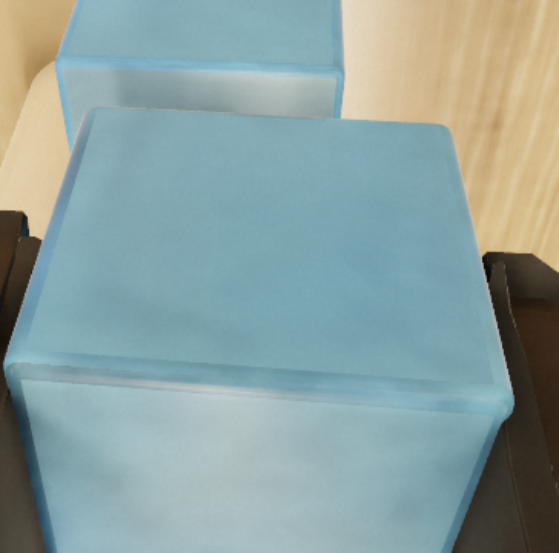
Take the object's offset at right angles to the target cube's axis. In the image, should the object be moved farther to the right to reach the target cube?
No
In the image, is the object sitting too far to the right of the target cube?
Yes
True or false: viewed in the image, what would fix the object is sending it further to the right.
False
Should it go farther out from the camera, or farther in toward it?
Farther out from the camera, 4 mm.
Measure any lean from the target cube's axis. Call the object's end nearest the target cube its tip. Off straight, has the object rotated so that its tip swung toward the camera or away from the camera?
Away from the camera
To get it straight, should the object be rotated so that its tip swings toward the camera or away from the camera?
Toward the camera
